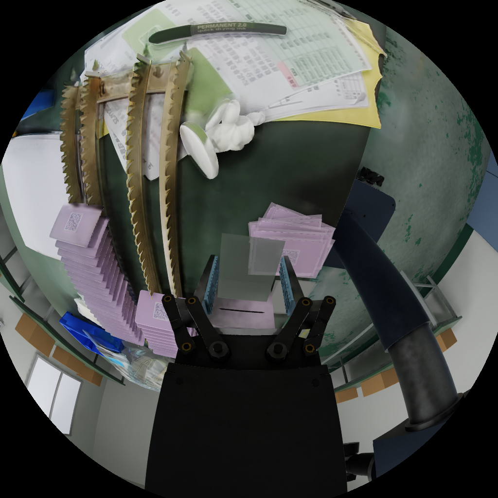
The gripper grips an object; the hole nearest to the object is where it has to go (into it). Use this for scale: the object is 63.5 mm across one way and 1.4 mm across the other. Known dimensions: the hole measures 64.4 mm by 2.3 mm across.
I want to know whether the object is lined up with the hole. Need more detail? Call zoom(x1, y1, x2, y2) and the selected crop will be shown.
zoom(170, 230, 280, 340)
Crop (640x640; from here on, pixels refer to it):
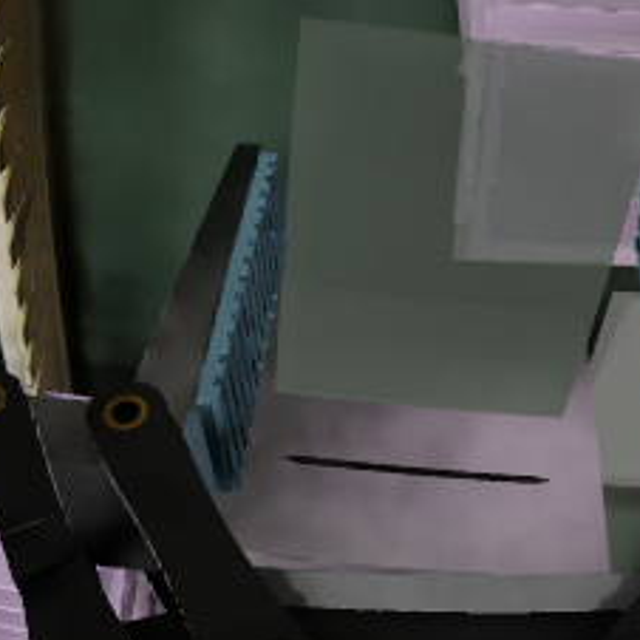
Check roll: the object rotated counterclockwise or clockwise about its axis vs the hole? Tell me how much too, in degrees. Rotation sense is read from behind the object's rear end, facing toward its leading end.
0°
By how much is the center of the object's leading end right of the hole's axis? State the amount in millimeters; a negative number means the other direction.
-2.3
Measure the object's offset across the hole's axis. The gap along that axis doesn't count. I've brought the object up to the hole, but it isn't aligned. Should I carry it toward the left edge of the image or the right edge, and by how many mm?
The right edge, 2.3 mm
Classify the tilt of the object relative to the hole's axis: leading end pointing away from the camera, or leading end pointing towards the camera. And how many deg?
Towards, 4°
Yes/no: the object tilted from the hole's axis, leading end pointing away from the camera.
No
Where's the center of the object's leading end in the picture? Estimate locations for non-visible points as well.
[420, 407]
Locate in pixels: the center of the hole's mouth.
[417, 471]
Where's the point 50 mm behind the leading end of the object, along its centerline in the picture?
[454, 231]
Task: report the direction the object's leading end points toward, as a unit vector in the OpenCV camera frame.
[-0.15, 0.84, 0.52]
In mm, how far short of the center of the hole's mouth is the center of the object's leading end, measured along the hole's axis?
25.0 mm
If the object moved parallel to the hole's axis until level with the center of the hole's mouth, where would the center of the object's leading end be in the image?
[408, 469]
